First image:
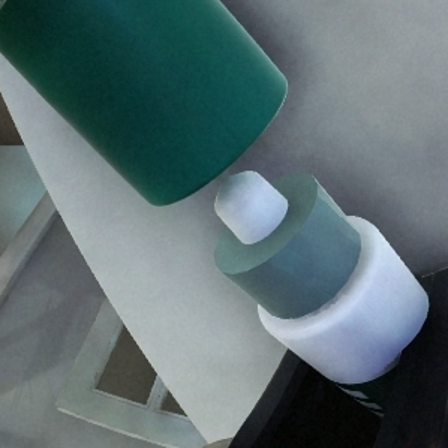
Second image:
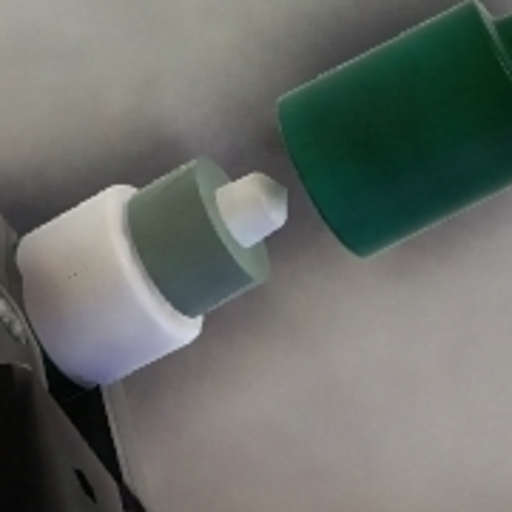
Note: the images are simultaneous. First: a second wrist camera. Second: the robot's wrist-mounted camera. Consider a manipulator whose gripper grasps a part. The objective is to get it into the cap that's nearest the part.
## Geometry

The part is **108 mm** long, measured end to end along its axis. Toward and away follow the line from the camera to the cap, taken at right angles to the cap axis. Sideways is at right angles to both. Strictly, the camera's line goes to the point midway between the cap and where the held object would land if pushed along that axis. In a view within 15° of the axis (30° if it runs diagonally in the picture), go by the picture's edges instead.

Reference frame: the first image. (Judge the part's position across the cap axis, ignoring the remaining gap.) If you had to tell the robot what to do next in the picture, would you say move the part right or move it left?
I'd say move it right.
